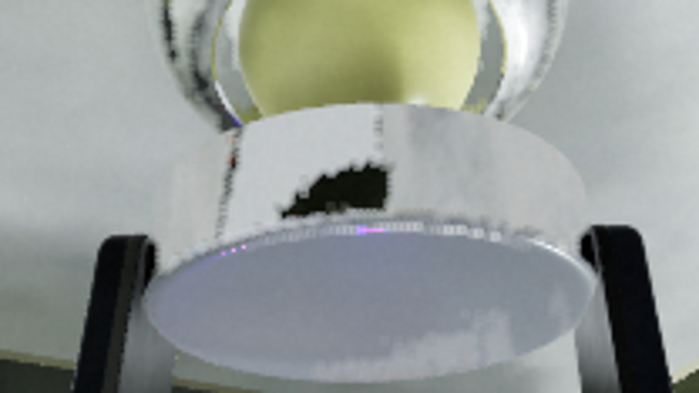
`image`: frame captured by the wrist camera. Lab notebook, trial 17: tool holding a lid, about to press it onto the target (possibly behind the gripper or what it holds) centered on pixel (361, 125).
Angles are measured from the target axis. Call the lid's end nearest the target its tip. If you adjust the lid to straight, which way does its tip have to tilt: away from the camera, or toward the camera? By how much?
Away from the camera, 9 degrees
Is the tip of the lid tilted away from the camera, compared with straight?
No
